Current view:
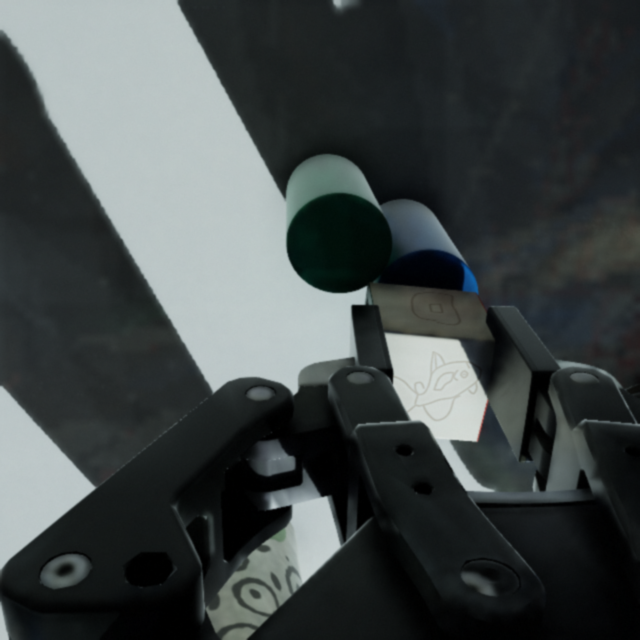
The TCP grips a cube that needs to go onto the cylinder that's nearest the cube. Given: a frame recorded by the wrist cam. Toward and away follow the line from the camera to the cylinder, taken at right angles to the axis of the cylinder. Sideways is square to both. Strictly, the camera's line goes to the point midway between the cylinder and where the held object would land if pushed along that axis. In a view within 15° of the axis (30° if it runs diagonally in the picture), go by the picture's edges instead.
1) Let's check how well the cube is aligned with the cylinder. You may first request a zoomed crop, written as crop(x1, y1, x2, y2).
crop(260, 210, 500, 450)
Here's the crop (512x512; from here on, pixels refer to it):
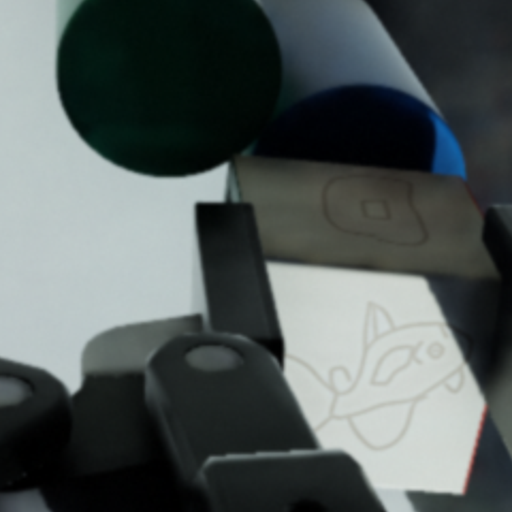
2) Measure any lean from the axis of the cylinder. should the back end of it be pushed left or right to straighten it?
right
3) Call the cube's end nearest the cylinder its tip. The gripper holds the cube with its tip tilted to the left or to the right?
The tip is tilted to the right.
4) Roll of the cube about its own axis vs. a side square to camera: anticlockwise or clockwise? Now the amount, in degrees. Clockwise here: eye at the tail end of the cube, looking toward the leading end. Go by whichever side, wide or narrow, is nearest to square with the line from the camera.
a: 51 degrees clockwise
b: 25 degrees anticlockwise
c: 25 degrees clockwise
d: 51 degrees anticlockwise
c
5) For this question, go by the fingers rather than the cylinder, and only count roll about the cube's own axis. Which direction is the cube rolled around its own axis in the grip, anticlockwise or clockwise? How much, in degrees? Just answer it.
clockwise, 5 degrees
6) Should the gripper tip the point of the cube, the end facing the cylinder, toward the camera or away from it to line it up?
Away from it
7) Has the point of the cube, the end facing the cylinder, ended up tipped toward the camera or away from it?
Toward the camera
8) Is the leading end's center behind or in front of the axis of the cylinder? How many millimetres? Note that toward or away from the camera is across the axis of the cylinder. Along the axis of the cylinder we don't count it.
behind, 7 mm
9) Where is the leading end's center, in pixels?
[327, 263]
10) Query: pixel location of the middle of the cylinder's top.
[355, 193]
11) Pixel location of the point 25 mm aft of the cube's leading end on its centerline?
[356, 362]
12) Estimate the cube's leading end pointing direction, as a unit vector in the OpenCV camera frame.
[-0.02, -0.45, 0.89]
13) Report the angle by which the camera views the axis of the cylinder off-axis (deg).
24 degrees
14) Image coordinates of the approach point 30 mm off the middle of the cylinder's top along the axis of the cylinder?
[400, 289]
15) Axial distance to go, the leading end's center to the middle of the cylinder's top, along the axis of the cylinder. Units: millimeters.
2 mm
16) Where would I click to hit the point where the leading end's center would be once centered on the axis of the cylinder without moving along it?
[358, 199]
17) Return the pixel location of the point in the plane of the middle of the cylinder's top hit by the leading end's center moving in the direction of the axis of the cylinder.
[324, 256]
